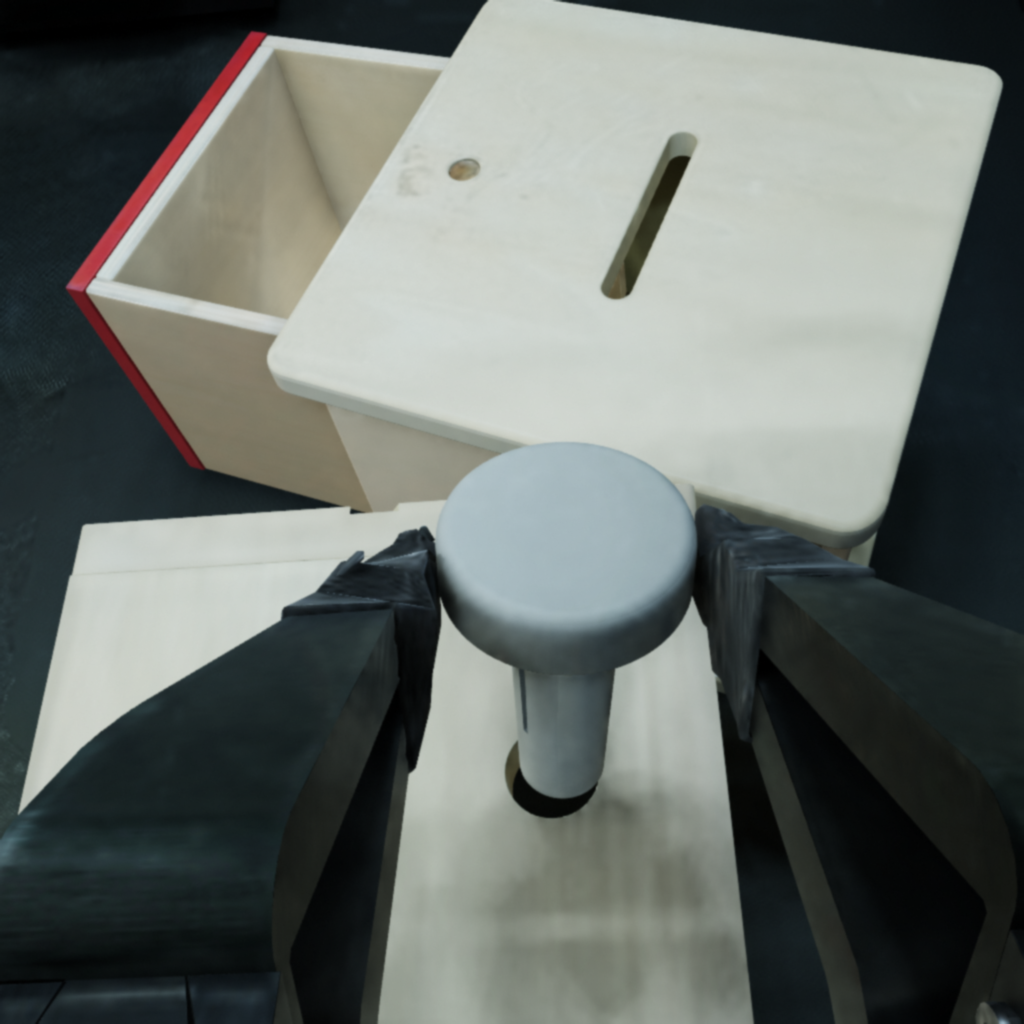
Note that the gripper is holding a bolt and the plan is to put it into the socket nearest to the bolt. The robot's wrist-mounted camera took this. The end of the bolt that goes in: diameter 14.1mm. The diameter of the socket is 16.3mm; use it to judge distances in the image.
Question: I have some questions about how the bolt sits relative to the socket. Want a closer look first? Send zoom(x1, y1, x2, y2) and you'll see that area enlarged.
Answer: zoom(340, 480, 780, 920)
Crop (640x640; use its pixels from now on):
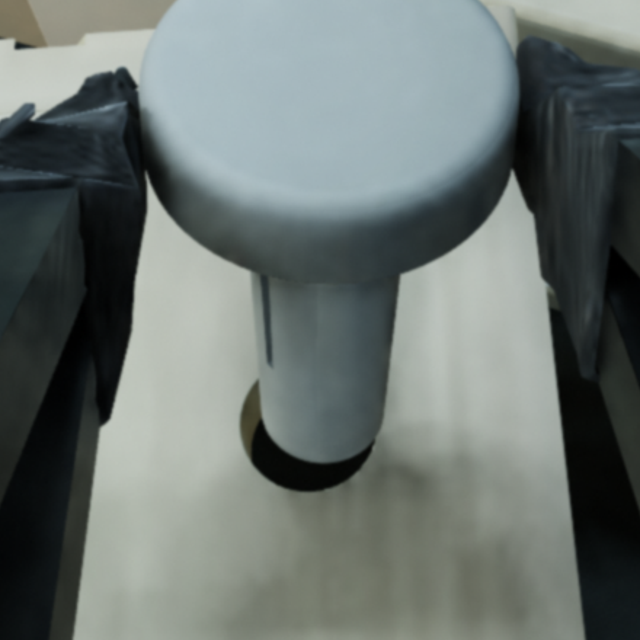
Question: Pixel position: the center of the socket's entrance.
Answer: (308, 422)
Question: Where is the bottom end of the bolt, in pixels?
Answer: (322, 410)
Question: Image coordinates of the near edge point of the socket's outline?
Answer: (325, 489)
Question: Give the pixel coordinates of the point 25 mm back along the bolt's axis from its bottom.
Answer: (325, 274)
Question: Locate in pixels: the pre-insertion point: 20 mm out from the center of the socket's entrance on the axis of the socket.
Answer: (293, 366)
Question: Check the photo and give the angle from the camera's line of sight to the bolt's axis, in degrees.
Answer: 32
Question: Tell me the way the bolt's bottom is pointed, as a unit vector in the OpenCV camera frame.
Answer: [0.02, 0.71, 0.71]
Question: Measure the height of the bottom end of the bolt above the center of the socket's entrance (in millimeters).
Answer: 11.0
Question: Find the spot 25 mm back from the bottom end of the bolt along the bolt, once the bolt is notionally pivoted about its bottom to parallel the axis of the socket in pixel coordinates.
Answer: (303, 332)
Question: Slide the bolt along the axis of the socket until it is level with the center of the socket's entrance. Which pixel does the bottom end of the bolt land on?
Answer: (329, 439)
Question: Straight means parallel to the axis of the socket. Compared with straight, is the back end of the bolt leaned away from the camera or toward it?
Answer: Away from the camera
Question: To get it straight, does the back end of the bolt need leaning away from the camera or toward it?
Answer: Toward the camera
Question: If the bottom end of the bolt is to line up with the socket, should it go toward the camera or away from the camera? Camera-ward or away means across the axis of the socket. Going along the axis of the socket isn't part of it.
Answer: Away
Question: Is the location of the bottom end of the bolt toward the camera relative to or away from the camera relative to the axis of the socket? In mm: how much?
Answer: 2.6 mm toward
